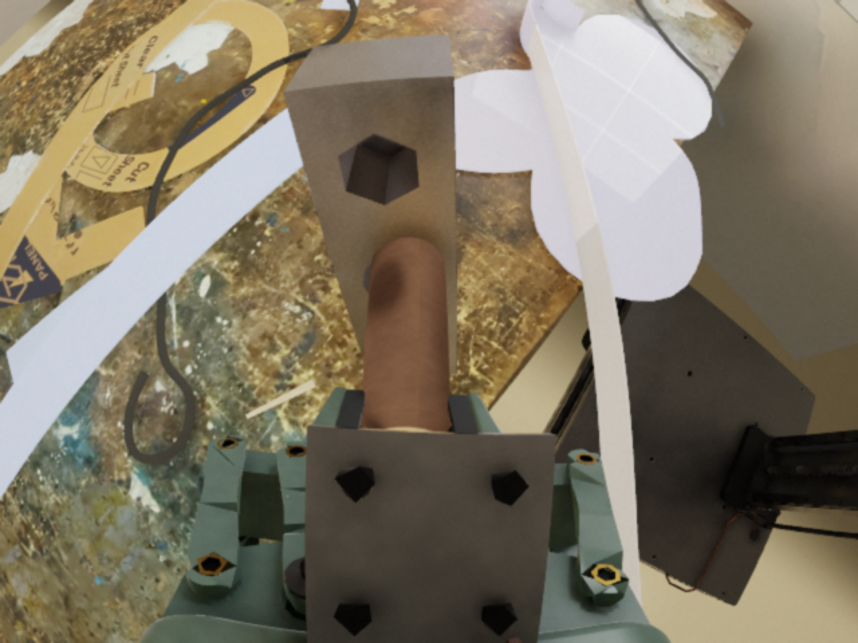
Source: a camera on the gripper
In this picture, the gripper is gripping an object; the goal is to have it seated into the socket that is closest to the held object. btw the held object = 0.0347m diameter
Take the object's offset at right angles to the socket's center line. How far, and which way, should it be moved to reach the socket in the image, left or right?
5.1 mm left
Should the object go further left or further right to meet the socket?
left
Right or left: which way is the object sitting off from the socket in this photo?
right
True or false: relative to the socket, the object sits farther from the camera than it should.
False
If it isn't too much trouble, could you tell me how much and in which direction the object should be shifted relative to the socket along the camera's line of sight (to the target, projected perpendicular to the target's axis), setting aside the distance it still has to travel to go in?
22.5 mm away from the camera
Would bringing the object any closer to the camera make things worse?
Yes
